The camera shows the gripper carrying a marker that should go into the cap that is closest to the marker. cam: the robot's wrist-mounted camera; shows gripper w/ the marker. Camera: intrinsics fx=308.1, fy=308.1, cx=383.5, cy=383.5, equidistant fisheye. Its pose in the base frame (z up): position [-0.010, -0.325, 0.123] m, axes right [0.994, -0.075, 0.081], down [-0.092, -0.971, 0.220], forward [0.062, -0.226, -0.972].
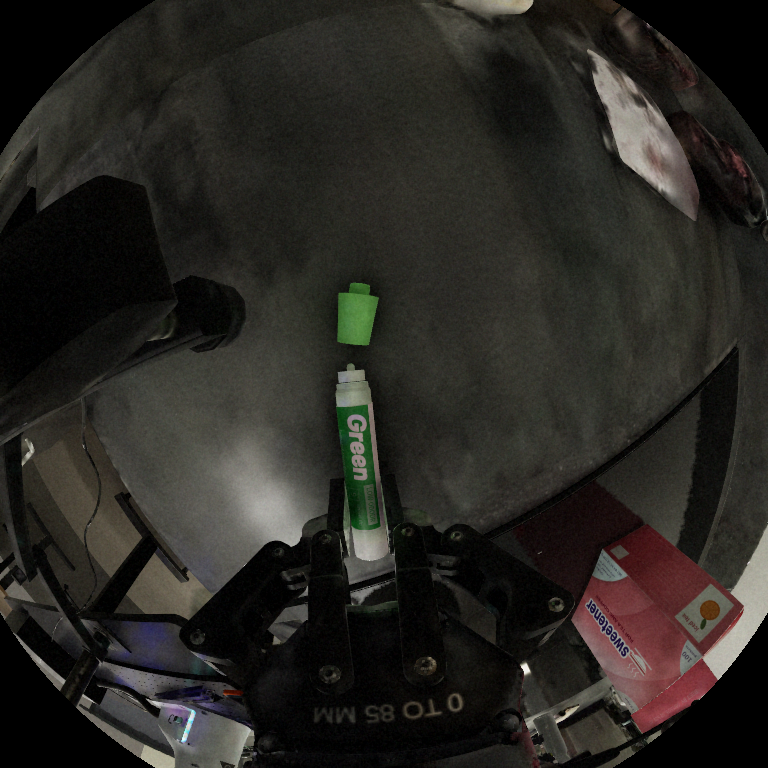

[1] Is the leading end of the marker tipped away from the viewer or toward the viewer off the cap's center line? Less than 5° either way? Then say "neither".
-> Away
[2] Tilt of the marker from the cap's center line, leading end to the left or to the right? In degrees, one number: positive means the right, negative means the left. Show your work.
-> Leading end at (350, 363)
50 mm back along its center line: (360, 463)
If it were straight, that would be at (341, 456)
The difference has a component of 19.3 px to the right
At about 1.95 px/mm, that's 19.3 / 1.95 = 9.9 mm
Its rear end leans asin(9.9 / 50) = 11° that way, so its leading end points to the left
Final answer: -11
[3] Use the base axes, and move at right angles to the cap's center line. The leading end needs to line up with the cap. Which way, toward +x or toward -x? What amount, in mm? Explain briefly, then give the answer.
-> Move to the right ≈ 0.3 mm, along [0.98, -0.20, -0.01]
Move away from the viewer ≈ -0.7 mm, along [-0.01, 0.00, -1.00]
x: 0.3 × 0.98 + -0.7 × -0.01 = 0.3 mm
Final answer: +x, 0.3 mm
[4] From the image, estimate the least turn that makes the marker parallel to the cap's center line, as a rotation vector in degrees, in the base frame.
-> [11, -2, -12]
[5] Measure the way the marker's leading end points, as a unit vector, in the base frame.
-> [0.00, 0.98, -0.19]
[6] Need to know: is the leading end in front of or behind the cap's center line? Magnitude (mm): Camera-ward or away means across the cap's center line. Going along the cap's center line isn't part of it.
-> Can't tell exactly from this view: probably between 9.0 mm in front and 13.0 mm behind. I'd look again from closer, or from another side.
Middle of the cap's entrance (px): (353, 342)
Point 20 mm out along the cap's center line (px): (348, 383)
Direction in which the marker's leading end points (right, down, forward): [-0.09, -0.99, -0.04]
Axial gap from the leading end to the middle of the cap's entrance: 10.0 mm
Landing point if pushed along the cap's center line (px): (352, 342)
